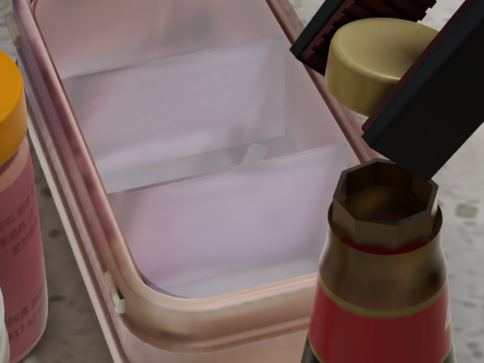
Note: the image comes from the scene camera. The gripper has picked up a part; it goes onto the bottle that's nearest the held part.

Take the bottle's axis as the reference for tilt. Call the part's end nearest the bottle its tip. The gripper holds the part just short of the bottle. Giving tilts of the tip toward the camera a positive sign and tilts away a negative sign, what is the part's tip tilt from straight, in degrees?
+7°
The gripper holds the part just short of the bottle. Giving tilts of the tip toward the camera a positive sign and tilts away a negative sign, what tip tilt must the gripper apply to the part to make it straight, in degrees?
-7°
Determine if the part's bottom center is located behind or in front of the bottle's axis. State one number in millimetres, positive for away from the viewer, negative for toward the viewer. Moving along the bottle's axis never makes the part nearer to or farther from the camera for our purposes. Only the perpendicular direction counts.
-0.3
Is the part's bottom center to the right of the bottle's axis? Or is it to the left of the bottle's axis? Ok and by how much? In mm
0.0 mm
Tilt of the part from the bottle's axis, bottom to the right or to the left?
Left
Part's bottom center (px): [390, 89]
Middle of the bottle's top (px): [386, 191]
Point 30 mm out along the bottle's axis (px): [389, 100]
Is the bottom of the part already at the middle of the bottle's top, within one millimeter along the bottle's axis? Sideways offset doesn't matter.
No
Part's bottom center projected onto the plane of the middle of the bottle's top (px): [386, 191]
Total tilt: 10°
